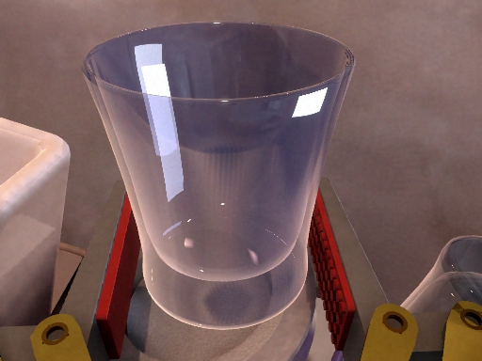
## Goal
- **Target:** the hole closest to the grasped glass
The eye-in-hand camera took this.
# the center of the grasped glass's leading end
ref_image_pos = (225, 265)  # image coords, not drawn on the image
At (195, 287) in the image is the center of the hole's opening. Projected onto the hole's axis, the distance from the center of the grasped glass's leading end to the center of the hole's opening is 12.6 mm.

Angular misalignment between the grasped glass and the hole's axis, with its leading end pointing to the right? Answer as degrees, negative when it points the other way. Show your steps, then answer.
Leading end at (225, 265)
50 mm back along its center line: (223, 154)
If it were straight, that would be at (201, 168)
The difference has a component of 25.3 px to the right
At about 3.11 px/mm, that's 25.3 / 3.11 = 8.1 mm
Its tail end leans asin(8.1 / 50) = 9° that way, so its leading end points to the left
Final answer: -9
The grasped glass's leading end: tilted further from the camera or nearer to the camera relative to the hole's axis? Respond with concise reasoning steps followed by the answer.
Leading end at (225, 265)
50 mm back along its center line: (223, 154)
If it were straight, that would be at (201, 168)
The difference has a component of 10.2 px further from the camera
At about 1.93 px/mm, that's 10.2 / 1.93 = 5.3 mm
Its tail end leans asin(5.3 / 50) = 6° that way, so its leading end points nearer to the camera
Final answer: nearer
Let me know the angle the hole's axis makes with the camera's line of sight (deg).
37 deg
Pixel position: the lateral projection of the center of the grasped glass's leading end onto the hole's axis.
(188, 269)
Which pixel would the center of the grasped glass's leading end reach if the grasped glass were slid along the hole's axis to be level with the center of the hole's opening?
(230, 284)
